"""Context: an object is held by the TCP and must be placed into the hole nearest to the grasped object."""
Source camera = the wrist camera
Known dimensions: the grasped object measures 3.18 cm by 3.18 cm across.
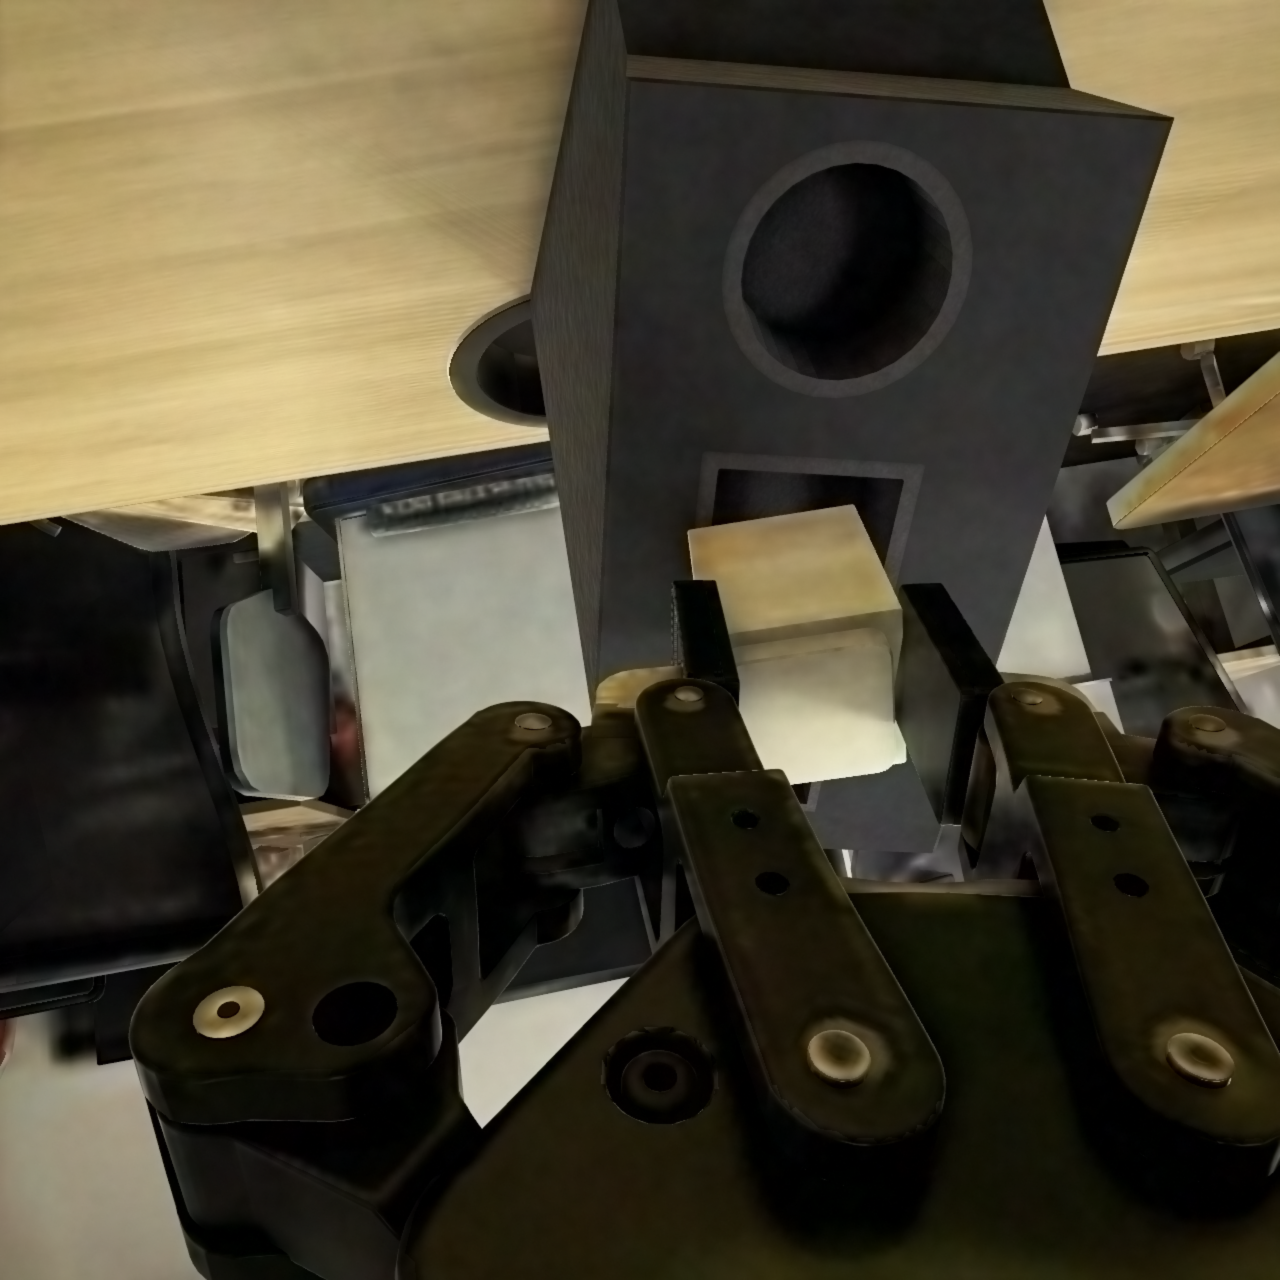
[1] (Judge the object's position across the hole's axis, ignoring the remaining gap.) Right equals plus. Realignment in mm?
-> 5.4 mm
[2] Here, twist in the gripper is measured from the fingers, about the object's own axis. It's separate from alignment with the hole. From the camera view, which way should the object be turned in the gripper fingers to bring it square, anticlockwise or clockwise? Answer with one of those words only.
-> clockwise
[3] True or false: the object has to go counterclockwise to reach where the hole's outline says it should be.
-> False.
